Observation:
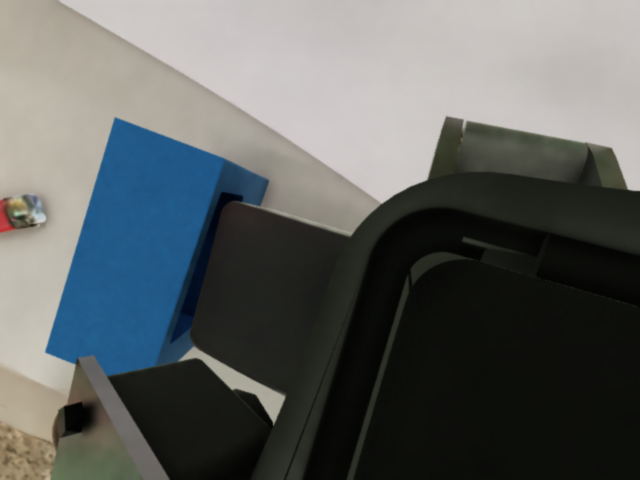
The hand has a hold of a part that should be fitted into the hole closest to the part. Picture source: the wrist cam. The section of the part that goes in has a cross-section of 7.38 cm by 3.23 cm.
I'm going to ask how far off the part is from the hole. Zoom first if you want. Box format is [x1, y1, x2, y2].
[110, 120, 370, 380]
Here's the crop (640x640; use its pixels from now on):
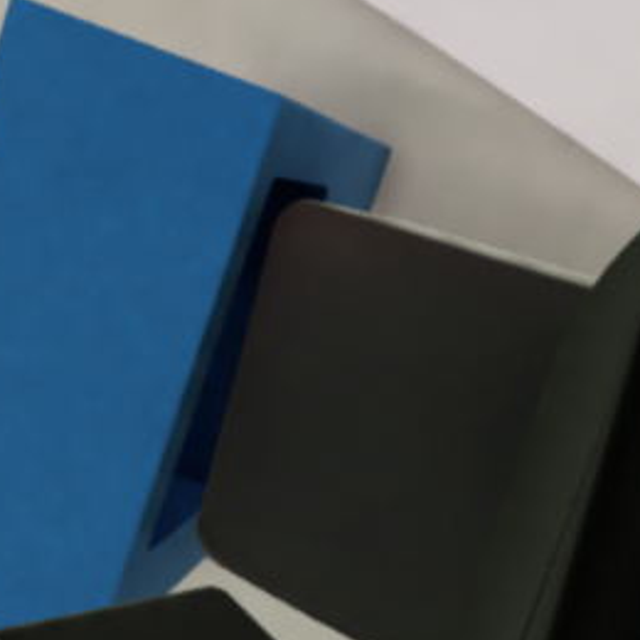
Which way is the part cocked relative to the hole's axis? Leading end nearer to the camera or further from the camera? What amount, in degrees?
Further, 19°
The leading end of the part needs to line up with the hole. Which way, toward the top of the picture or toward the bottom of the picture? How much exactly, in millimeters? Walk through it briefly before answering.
Leading end at (283, 369), hole at (245, 355)
Gap along the axis ≈ 8.5 mm
Pushed straight in, it lands at (245, 354)
Its miss has a component of 0.4 px toward the top of the picture
Scale that way ≈ 4.84 px/mm
Offset = 0.4 / 4.84 = 0.1 mm
Final answer: Down, 0.1 mm
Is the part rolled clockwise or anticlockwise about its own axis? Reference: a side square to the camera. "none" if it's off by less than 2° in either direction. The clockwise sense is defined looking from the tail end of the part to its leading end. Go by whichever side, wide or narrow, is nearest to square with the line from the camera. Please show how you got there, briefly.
Across its leading end, its midline runs from (244, 517) to (323, 214)
Square to the camera, that would run from (211, 523) to (349, 226)
So it's rolled about 18° anticlockwise
Final answer: Anticlockwise
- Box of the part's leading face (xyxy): [189, 205, 364, 538]
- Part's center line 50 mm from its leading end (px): (492, 454)
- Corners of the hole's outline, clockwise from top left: (273, 176), (330, 186), (224, 492), (145, 555)
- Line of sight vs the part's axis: 56°
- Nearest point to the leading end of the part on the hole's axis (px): (283, 369)
